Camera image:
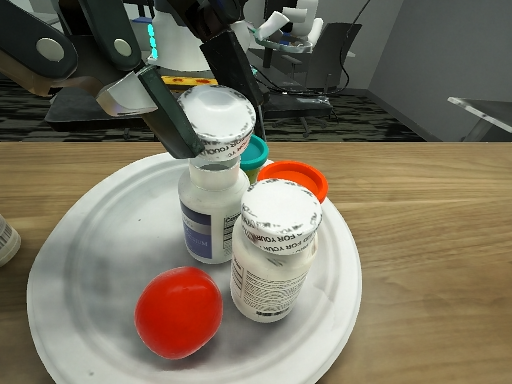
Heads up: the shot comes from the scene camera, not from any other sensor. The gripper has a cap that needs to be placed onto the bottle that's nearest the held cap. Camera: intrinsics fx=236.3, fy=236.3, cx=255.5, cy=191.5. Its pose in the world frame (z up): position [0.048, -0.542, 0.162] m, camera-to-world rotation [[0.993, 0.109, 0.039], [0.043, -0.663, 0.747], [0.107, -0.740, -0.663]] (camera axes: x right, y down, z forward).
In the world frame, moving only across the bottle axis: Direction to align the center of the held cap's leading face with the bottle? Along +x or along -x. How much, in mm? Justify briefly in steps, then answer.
Move right ≈ -0.2 mm, along [0.98, 0.18, 0.00]
Move to the far side ≈ 0.1 mm, along [-0.18, 0.98, 0.00]
x: -0.2 × 0.98 + 0.1 × -0.18 = -0.2 mm
=> 0.2 mm -x

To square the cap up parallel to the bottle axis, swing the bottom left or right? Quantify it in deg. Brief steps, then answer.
Bottom at (214, 134)
10 mm back along its center line: (215, 121)
If it were straight, that would be at (214, 117)
The difference has a component of 1.4 px right
At about 1.97 px/mm, that's 1.4 / 1.97 = 0.7 mm
Its top leans asin(0.7 / 10) = 4° that way, so its bottom points left
=> 4° right

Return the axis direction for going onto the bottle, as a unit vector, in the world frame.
[0.00, 0.00, -1.00]

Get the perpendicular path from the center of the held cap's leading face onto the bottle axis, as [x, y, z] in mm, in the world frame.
[-0.2, 0.1, 0.0]

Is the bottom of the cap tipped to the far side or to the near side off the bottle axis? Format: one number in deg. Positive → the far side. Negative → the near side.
20
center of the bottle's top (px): (214, 156)
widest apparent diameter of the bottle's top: 53 px
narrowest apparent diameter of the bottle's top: 30 px
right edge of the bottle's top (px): (240, 156)
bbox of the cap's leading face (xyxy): [178, 109, 248, 162]
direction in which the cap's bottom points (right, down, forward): [-0.21, 0.46, 0.86]
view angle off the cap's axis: 41°
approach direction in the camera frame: [-0.11, 0.74, 0.66]
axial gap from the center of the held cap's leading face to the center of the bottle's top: 14.2 mm
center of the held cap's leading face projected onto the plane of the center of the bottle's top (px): (214, 156)
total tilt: 21°
